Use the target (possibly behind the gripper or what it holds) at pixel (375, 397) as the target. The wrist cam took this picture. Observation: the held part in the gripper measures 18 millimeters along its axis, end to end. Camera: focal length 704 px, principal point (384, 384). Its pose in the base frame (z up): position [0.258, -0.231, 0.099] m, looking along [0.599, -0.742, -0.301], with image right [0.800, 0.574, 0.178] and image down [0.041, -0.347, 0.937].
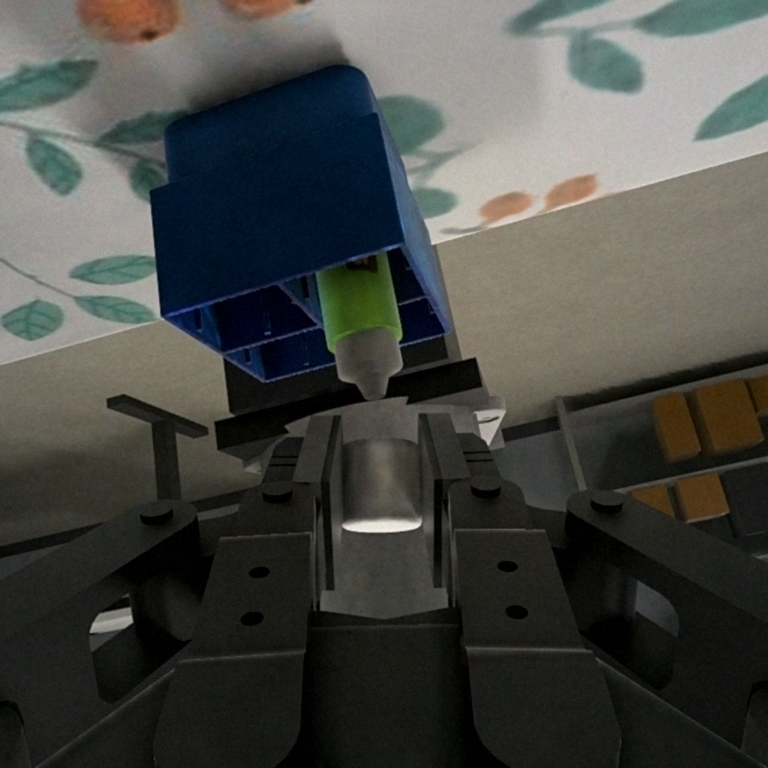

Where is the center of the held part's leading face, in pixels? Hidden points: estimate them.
(380, 447)
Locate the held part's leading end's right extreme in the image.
(418, 445)
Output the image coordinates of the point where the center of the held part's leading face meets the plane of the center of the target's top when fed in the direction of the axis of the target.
(372, 402)
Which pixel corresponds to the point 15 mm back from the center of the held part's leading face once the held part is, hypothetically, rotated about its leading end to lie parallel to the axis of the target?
(391, 511)
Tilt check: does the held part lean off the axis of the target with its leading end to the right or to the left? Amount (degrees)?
right, 9°
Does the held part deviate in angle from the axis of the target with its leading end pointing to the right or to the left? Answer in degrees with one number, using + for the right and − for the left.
9
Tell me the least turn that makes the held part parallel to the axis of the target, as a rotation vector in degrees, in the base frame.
[-4, 8, 0]
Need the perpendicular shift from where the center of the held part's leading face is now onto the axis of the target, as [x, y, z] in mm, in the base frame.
[-1.6, 3.6, 0.0]
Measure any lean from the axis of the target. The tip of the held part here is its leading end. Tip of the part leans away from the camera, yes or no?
Yes
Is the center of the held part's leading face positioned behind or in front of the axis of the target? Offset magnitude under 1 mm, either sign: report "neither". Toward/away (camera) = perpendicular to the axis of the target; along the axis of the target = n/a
behind
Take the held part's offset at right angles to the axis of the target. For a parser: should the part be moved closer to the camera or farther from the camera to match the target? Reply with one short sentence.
It should be moved closer to the camera.
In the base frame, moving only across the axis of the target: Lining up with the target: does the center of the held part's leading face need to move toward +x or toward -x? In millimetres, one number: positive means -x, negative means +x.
2
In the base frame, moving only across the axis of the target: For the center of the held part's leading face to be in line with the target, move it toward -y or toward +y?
+y
